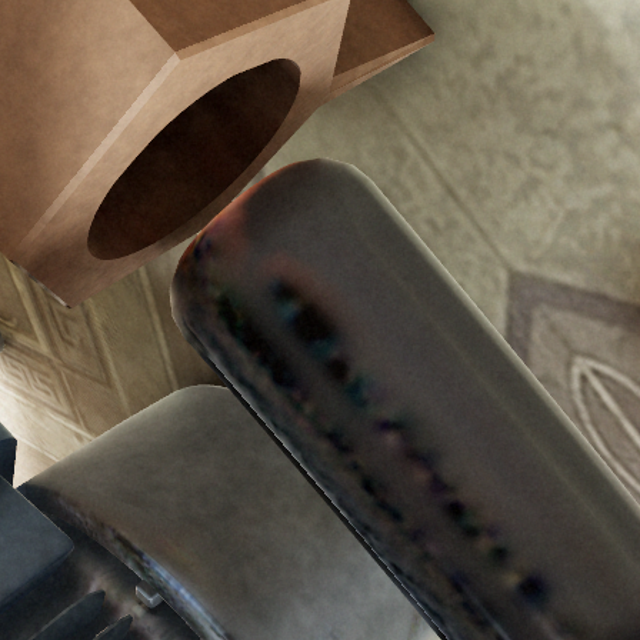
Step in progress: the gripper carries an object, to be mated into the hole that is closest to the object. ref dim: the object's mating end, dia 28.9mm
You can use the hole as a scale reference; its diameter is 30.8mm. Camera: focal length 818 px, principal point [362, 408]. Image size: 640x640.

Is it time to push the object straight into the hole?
Not yet. Shift the object 5.1 mm toward the camera. Then guide it straight in.
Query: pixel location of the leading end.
[240, 215]
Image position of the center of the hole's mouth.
[198, 165]
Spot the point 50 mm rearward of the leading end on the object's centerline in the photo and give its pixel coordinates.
[508, 538]
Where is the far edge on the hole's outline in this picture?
[222, 192]
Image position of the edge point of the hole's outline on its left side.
[95, 259]
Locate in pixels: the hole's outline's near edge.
[164, 127]
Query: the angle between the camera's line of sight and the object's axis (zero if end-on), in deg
78 degrees
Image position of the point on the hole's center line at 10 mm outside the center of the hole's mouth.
[258, 233]
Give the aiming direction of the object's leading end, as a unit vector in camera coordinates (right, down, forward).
[-0.64, -0.77, -0.05]
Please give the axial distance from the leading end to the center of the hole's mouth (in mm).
6.1 mm
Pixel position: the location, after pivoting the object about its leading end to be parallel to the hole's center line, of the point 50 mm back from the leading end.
[519, 529]
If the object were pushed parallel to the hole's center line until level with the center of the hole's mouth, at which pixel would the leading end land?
[205, 176]
